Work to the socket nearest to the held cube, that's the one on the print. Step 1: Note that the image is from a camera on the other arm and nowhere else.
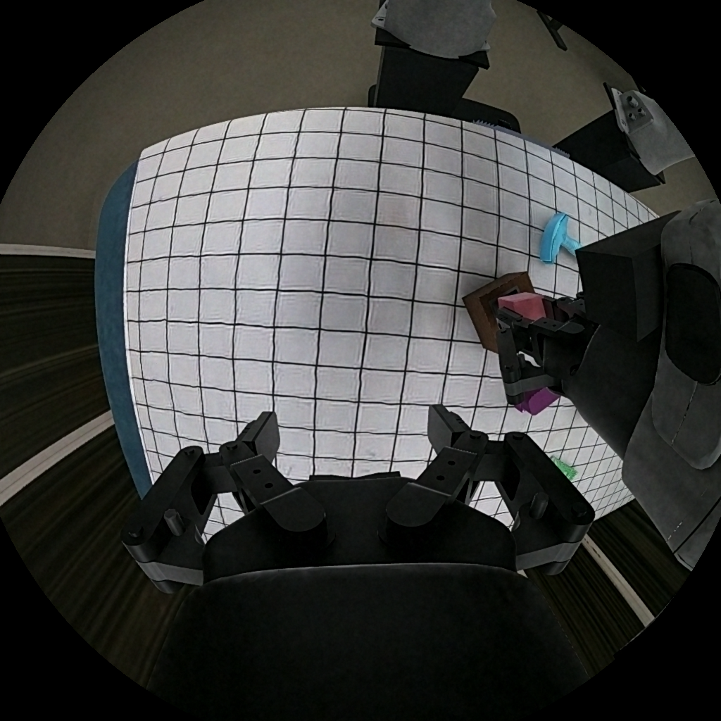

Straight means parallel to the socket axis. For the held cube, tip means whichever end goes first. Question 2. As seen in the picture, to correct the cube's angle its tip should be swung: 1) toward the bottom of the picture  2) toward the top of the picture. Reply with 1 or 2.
1
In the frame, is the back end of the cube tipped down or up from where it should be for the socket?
down
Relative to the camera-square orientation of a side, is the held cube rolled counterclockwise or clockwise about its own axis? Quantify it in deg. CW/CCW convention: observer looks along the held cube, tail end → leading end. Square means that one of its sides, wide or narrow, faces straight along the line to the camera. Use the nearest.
Counterclockwise, 26°
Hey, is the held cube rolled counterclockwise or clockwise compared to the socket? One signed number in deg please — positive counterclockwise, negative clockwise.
-14
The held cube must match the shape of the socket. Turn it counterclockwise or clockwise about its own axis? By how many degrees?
Counterclockwise, 14°
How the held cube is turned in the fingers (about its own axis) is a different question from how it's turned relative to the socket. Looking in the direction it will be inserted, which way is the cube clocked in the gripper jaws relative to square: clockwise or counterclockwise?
Clockwise
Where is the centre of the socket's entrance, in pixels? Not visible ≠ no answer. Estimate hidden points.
(510, 310)
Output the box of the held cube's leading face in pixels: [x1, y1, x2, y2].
[497, 291, 529, 330]
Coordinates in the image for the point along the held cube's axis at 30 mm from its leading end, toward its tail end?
(529, 316)
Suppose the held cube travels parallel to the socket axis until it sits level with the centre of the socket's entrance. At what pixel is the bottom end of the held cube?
(508, 310)
